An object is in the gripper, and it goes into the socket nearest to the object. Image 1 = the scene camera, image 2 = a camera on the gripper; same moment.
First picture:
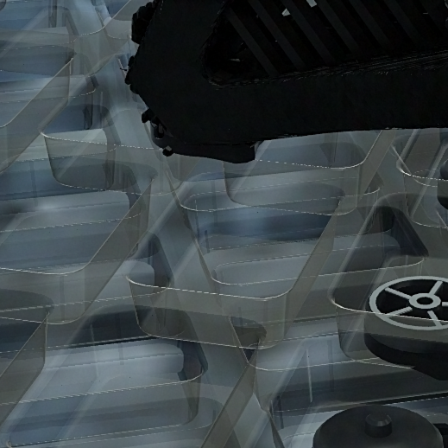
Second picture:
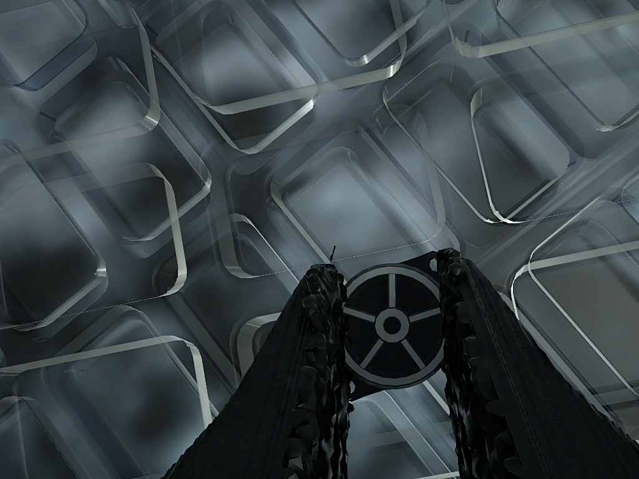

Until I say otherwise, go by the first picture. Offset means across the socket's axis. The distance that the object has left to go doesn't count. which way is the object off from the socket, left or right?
left

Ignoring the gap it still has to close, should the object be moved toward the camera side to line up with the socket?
Yes

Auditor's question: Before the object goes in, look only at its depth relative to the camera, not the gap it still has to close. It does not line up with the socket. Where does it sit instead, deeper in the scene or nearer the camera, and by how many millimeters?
Deeper in the scene, 9.3 mm
